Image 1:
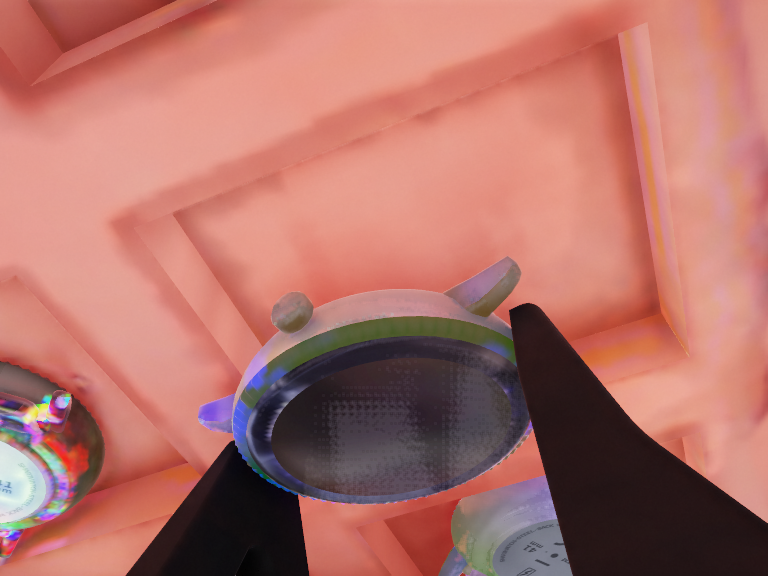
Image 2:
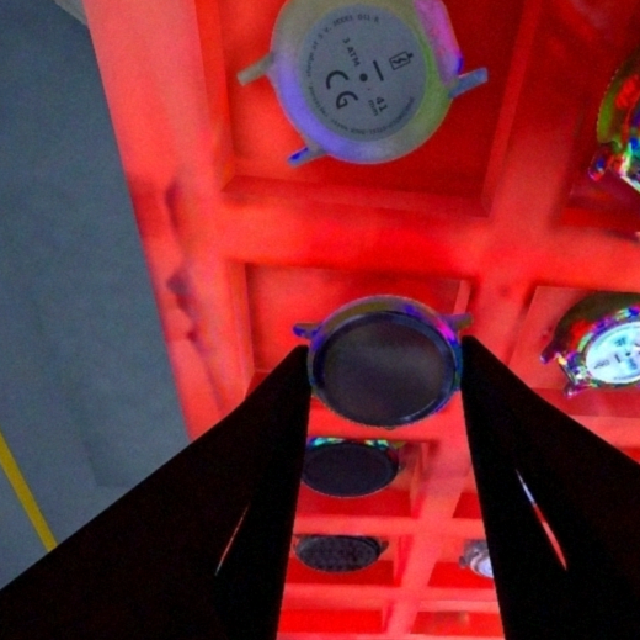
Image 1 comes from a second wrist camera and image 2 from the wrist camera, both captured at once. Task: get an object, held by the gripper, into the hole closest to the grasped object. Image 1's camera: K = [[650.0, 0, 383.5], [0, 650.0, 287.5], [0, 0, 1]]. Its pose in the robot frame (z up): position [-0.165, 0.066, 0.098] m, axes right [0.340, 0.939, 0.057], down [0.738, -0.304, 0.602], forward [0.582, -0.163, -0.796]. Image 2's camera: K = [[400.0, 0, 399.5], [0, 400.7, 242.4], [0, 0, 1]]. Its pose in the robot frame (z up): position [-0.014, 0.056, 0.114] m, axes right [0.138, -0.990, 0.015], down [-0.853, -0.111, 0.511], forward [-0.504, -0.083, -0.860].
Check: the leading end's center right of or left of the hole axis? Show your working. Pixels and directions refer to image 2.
Leading end at (385, 348), hole at (347, 344)
Gap along the axis ≈ 5.6 mm
Pushed straight in, it lands at (385, 334)
Its miss has a component of 37.2 px right
Scale that way ≈ 3.24 px/mm
Offset = 37.2 / 3.24 = 11.5 mm
Final answer: right

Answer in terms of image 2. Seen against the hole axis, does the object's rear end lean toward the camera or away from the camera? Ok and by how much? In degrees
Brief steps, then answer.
If it were straight, the object would be seen about 45° from end-on
It's seen about 37° from end-on
Its rear end leans 45 - 37 = 8° toward the camera, so its leading end points away from the camera
Final answer: toward, 8 degrees

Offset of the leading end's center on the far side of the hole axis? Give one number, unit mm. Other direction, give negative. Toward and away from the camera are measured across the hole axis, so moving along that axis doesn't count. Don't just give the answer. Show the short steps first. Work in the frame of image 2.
Image 2: leading end at (385, 348), hole at (347, 344)
Image 1: leading end at (383, 371), hole at (440, 298)
Let g be the gap along the axis, d the offset away from image 2's camera, and s the offset to the right in image 2
s ≈ 11.5 mm
In image 2 it looks -0.1 mm out along the axis: 0.71 g + 0.7 d - 0.04 s = -0.1
In image 1 it looks 8.9 mm out along the axis: 0.63 g - 0.77 d + 0.14 s = 8.9
Solving: g = 5.4 mm, d = -5.0 mm
Final answer: -5.0
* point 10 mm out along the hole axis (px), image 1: (450, 343)
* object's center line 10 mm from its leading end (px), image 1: (392, 428)
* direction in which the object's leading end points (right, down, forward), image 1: [-0.12, -0.69, 0.71]
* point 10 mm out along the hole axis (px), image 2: (344, 369)
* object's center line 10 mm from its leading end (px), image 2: (385, 371)
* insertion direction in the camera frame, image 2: [-0.02, -0.51, 0.86]
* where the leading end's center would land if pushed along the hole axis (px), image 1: (381, 345)

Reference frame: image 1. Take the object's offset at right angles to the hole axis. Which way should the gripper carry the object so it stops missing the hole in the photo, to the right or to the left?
It should carry it to the right.
